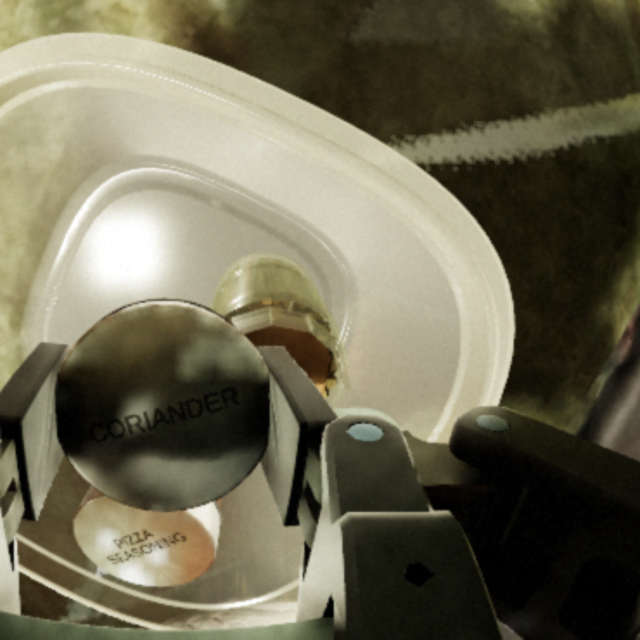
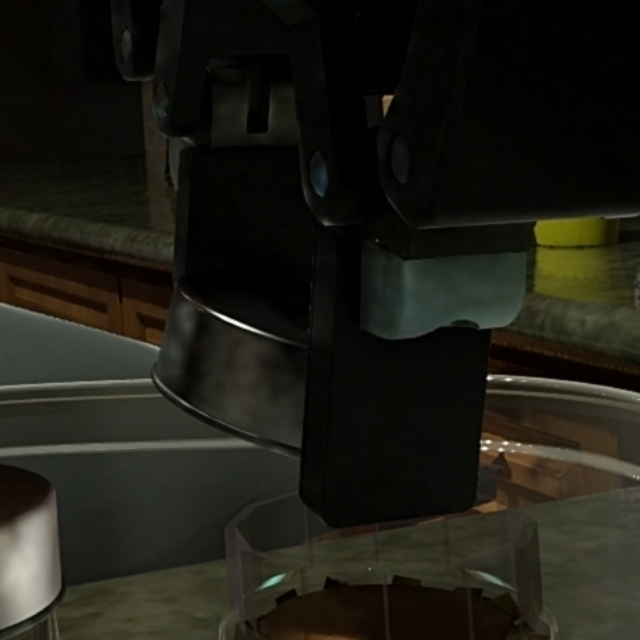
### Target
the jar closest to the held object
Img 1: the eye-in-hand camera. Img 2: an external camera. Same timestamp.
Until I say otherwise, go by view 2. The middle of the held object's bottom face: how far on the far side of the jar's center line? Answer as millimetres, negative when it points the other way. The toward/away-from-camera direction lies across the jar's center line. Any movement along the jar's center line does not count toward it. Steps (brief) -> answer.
View 2: leading end at [306, 414], jar at [377, 522]
View 1: leading end at [164, 397], jar at [272, 394]
Let g be the gap along the axis, d the offset away from view 2's camera, and s the offset to the right in view 2
s ≈ -8.2 mm
In view 2 it looks 14.6 mm out along the axis: 0.96 g + 0.27 d + 0.01 s = 14.6
In view 1 it looks -23.6 mm across the axis (right is positive): -0.84 d + 0.55 s = -23.6
Solving: g = 8.9 mm, d = 22.7 mm
Answer: 22.7

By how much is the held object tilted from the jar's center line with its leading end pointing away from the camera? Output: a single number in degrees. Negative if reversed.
4

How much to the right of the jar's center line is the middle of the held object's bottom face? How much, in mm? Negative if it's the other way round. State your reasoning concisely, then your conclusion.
Leading end at [306, 414], jar at [377, 522]
Gap along the axis ≈ 8.7 mm
Pushed straight on, it lands at [310, 477]
Its miss has a component of 63.4 px to the left
Scale that way ≈ 7.73 px/mm
Offset = 63.4 / 7.73 = 8.2 mm
Answer: -8.2

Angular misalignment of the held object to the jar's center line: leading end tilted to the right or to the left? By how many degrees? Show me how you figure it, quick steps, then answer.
Leading end at [306, 414]
10 mm back along its center line: [322, 346]
If it were straight, that would be at [301, 343]
The difference has a component of 21.2 px to the right
At about 7.29 px/mm, that's 21.2 / 7.29 = 2.9 mm
Its tail end leans asin(2.9 / 10) = 17° that way, so its leading end points to the left
Answer: 17 degrees left
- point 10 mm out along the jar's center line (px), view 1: [274, 416]
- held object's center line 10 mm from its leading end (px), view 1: [164, 410]
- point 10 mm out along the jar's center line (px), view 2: [371, 441]
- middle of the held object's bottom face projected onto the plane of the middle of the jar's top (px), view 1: [171, 380]
